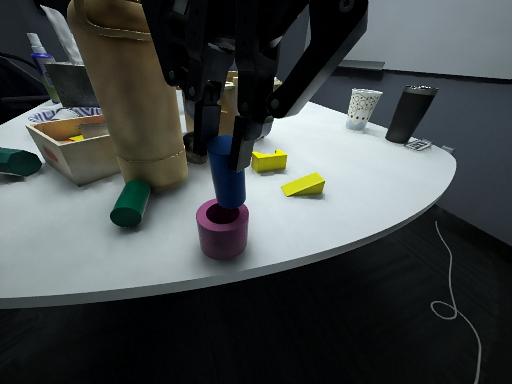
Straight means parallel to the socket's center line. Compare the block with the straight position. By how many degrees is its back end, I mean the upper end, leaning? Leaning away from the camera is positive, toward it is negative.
-10°
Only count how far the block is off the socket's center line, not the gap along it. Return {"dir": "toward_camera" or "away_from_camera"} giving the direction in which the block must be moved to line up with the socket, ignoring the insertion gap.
{"dir": "toward_camera"}
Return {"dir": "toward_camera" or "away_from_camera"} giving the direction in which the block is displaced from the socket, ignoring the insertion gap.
{"dir": "away_from_camera"}
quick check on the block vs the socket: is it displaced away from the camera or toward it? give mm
away from the camera, 5.7 mm
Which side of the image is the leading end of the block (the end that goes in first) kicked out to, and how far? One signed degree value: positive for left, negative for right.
-4°
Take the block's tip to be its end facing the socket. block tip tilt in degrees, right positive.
4
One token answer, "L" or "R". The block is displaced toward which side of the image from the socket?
R
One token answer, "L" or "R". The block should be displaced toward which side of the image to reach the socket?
L
